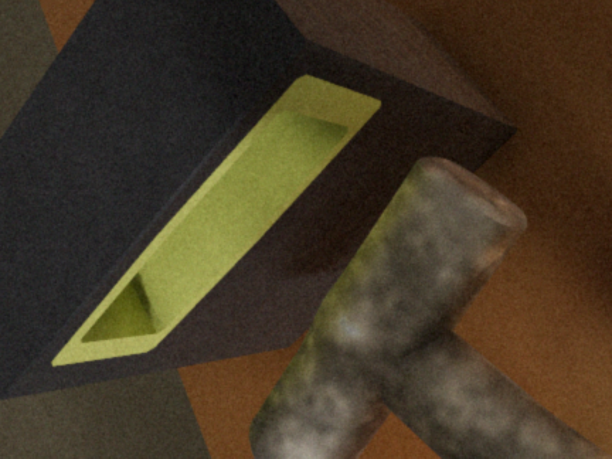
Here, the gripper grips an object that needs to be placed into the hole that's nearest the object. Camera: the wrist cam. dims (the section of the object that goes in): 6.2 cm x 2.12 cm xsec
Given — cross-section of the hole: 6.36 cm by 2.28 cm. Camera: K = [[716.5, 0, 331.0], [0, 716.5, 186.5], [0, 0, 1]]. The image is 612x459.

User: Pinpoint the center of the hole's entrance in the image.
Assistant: (212, 238)
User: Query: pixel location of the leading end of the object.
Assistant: (335, 293)
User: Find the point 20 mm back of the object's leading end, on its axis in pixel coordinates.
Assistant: (418, 367)
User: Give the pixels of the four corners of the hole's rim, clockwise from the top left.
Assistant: (279, 108), (354, 128), (162, 332), (74, 343)
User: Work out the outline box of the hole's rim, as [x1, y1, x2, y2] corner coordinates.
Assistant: [74, 108, 354, 343]
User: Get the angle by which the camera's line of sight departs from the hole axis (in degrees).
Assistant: 63.4
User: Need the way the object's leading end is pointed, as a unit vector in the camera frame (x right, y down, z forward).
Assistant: [-0.71, -0.58, 0.40]
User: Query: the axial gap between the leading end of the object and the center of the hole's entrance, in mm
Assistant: 21.4
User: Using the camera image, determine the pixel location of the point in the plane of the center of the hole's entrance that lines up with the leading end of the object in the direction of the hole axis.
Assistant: (276, 204)
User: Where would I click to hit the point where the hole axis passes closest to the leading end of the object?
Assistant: (267, 331)
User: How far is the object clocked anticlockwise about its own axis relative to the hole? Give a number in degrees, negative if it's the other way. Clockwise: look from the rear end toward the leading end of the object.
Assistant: 0.3
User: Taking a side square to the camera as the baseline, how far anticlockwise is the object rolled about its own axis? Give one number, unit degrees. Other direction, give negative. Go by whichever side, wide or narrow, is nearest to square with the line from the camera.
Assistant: 24.5
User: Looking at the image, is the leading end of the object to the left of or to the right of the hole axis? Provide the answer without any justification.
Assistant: right
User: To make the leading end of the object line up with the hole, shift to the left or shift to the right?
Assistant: left
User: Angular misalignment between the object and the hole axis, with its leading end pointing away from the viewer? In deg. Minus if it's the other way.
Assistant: 1.7
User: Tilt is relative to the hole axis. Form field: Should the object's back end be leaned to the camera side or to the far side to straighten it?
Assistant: The back end should be leaned 1.7° to the far side.
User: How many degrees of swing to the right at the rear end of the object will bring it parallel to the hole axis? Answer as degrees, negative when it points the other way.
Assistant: -14.0
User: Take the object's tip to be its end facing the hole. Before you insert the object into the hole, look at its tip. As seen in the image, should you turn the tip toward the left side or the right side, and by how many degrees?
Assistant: The right side, 14.0 degrees
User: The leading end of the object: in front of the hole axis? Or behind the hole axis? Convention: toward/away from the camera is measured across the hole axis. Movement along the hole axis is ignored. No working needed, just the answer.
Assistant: behind
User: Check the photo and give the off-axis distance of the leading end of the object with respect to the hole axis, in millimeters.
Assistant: 14.0
